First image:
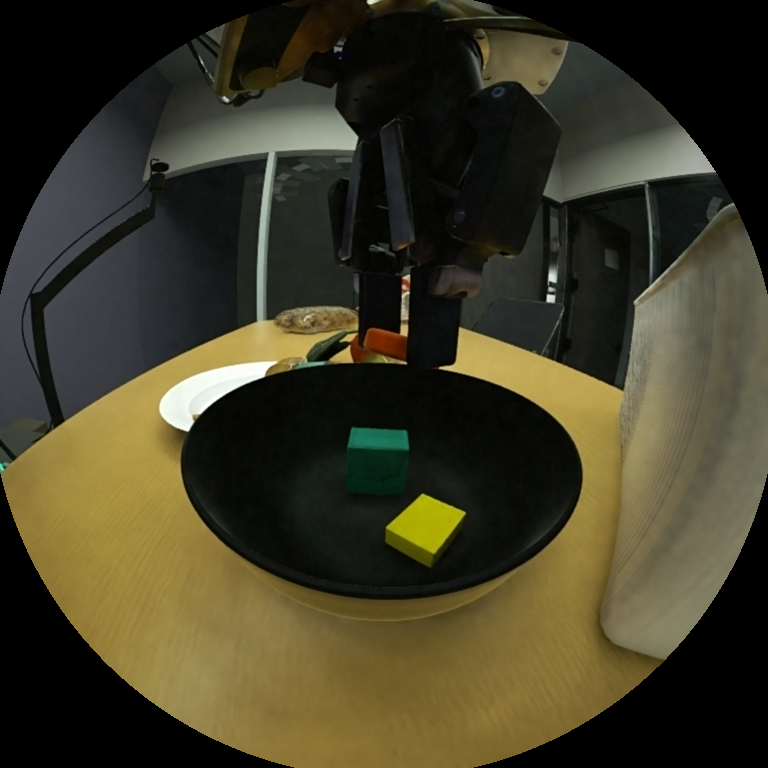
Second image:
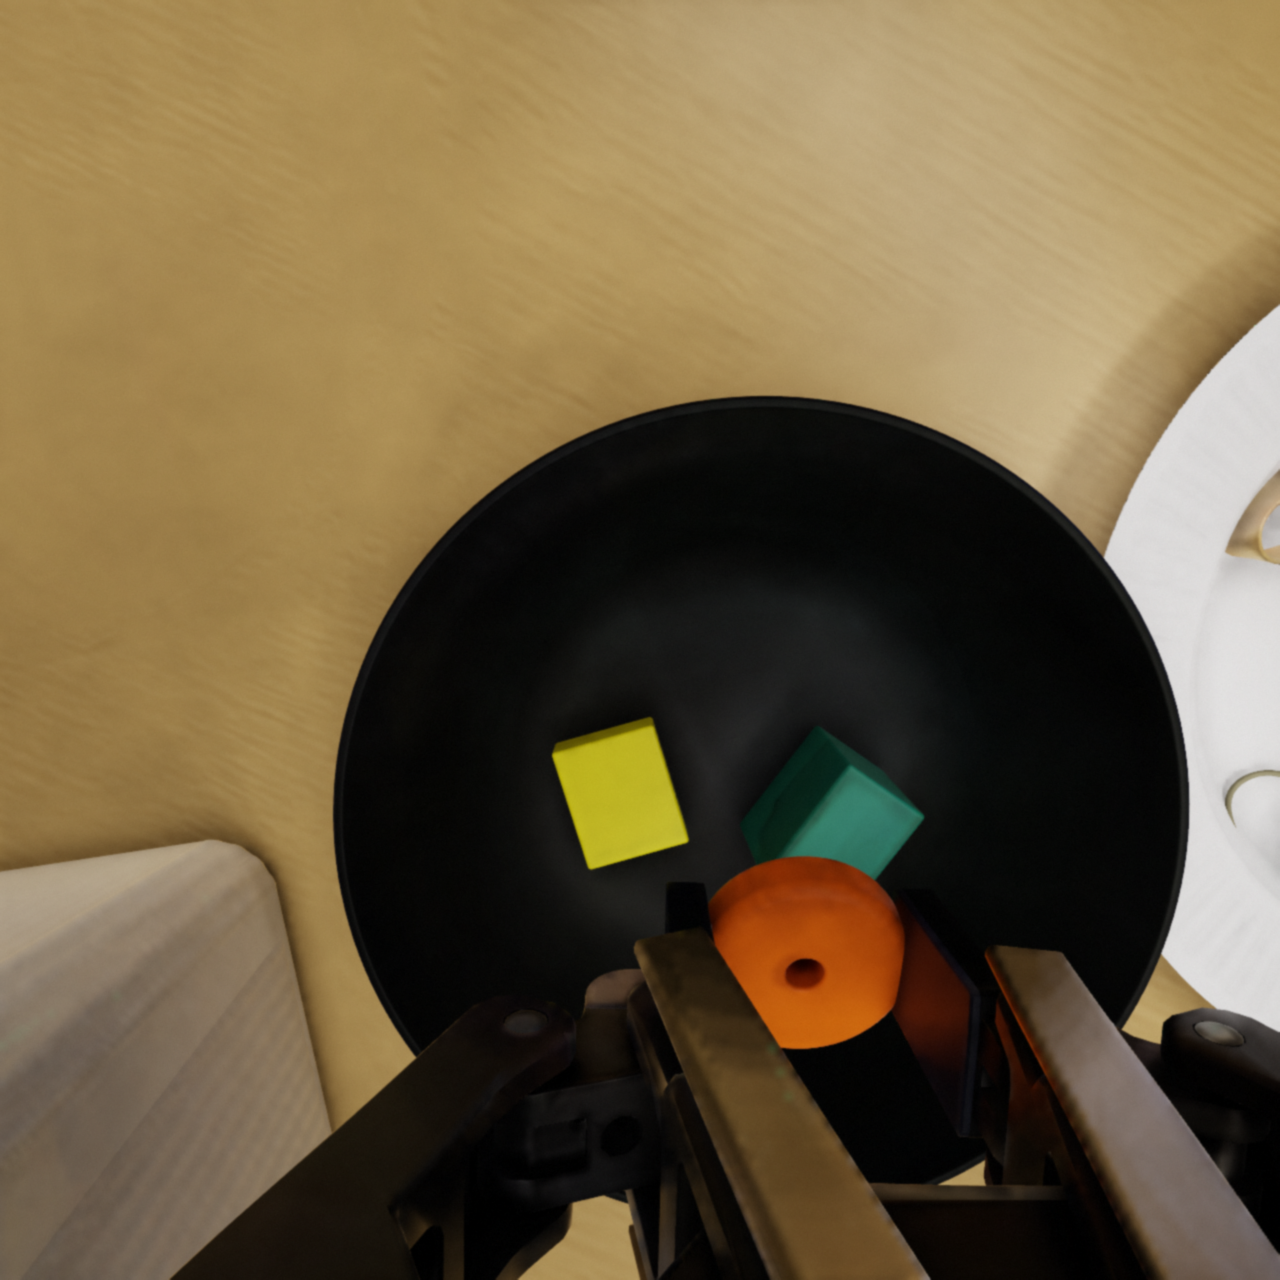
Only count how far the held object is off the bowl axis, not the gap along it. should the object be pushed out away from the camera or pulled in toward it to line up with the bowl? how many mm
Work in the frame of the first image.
pulled in toward the camera, 10.8 mm
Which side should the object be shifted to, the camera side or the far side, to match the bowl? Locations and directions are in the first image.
The camera side, 10.8 mm.
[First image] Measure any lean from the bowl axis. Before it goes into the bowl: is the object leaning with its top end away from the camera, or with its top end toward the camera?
away
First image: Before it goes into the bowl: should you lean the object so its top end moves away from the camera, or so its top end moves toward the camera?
toward
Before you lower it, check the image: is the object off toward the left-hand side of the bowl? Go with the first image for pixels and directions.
No
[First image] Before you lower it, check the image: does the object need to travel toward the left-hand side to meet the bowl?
Yes
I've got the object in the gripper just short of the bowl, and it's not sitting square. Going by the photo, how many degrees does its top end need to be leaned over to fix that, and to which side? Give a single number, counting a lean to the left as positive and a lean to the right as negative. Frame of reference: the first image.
13°
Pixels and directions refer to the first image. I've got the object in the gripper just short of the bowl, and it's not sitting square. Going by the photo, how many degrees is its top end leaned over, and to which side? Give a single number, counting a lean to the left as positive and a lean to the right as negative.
-13°
